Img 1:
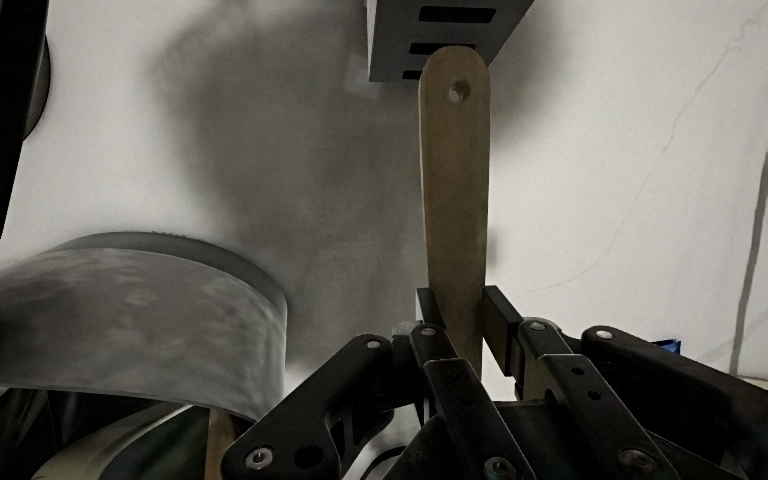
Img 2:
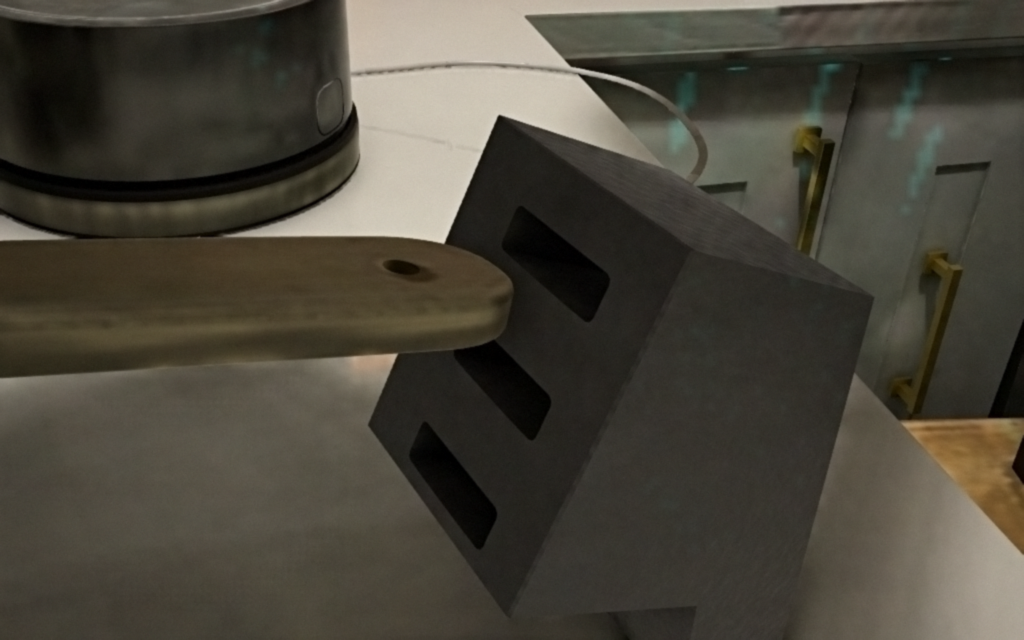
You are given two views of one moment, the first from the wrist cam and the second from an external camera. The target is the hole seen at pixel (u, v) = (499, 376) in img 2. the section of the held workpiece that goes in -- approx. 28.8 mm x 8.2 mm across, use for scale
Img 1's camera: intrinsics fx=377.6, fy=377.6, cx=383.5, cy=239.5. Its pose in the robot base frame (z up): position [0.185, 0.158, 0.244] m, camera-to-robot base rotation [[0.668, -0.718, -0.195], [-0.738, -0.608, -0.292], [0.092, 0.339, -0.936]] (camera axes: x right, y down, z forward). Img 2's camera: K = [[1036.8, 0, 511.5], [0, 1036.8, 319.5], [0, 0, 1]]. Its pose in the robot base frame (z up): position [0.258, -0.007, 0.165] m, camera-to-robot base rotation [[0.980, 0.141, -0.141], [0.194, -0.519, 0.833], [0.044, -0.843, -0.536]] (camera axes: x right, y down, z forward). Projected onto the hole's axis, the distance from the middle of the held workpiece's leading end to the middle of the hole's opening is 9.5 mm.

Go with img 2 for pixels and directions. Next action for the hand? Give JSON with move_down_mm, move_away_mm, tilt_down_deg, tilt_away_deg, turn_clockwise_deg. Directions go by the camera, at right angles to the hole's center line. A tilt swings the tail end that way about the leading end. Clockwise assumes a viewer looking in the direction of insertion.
{"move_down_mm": 15.1, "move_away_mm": 7.1, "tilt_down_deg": -11, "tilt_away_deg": -3, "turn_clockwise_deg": 4}
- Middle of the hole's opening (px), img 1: (442, 49)
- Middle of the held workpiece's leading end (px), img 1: (453, 48)
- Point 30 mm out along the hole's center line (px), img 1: (444, 113)
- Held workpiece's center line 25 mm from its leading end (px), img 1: (454, 111)
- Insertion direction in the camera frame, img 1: [-0.03, -1.00, 0.07]
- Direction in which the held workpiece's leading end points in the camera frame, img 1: [-0.03, -0.99, -0.12]
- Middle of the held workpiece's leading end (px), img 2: (494, 287)
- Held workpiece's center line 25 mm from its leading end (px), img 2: (360, 293)
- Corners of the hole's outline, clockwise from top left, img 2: (469, 314), (553, 400), (532, 444), (451, 356)
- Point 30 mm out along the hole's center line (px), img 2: (354, 359)
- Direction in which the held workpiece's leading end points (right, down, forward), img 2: [0.82, -0.05, 0.57]
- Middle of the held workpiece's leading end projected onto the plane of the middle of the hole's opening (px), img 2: (537, 295)
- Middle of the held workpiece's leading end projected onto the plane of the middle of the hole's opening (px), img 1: (452, 25)
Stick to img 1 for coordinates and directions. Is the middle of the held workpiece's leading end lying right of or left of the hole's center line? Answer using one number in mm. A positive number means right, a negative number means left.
4.8
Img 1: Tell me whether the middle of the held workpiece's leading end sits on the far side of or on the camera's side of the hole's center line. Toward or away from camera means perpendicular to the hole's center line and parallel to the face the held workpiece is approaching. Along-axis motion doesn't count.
Camera's side
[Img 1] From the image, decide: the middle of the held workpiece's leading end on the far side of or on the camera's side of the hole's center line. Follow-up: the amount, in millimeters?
16.0 mm to the camera's side
